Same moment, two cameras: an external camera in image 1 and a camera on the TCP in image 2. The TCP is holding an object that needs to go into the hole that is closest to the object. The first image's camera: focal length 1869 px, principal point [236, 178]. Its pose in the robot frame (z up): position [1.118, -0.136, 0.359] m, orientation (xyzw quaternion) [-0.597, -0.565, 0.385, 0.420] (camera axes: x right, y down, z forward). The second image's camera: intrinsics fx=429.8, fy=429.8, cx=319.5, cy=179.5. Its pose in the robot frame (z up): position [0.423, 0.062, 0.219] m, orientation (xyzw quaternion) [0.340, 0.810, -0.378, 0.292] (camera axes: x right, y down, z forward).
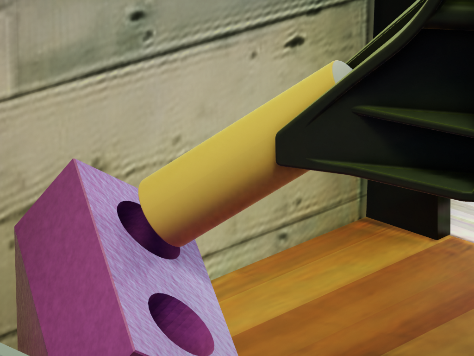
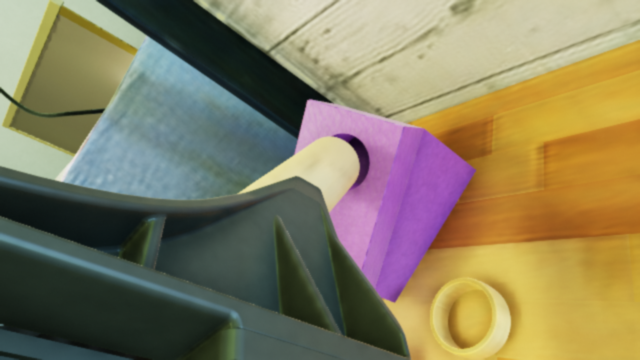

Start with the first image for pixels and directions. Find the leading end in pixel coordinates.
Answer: [162, 213]
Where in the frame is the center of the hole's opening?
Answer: [148, 229]
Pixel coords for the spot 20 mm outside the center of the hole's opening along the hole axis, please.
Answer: [181, 193]
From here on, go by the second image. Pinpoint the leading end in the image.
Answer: [332, 164]
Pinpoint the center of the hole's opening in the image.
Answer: [342, 162]
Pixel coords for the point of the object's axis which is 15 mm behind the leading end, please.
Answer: [322, 173]
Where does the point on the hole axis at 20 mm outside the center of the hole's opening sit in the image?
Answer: [325, 164]
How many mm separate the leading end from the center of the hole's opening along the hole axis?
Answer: 9.7 mm
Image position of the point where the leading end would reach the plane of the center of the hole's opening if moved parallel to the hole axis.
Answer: [340, 163]
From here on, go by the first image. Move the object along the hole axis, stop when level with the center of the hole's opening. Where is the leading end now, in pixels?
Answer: [146, 230]
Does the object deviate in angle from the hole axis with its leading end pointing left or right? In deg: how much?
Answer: 15 degrees left
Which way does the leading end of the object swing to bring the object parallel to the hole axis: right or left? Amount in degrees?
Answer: 15 degrees right
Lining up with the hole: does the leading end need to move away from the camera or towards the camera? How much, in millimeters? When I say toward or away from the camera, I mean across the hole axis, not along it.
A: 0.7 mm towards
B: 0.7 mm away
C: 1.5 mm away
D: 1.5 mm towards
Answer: C
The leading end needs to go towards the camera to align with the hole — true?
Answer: No
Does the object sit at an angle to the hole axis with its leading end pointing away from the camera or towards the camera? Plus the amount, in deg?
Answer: 4 degrees away
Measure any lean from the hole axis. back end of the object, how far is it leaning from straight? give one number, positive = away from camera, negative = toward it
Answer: -4°
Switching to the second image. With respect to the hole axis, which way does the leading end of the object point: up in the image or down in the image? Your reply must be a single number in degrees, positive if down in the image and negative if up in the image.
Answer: -15
